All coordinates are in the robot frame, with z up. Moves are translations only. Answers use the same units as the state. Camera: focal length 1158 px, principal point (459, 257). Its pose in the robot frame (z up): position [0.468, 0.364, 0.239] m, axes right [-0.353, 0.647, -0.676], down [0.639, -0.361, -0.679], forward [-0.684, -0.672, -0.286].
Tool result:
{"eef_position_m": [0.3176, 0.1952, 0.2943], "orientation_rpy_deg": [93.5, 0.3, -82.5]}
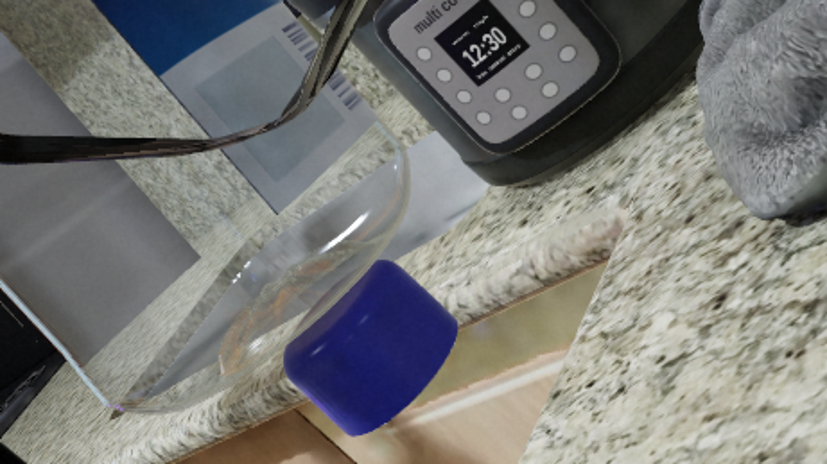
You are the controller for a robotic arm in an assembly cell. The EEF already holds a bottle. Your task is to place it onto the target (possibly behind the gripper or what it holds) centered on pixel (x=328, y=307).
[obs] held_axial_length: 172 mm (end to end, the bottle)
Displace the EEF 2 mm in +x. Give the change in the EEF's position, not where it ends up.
[0.0020, 0.0000, 0.0000]
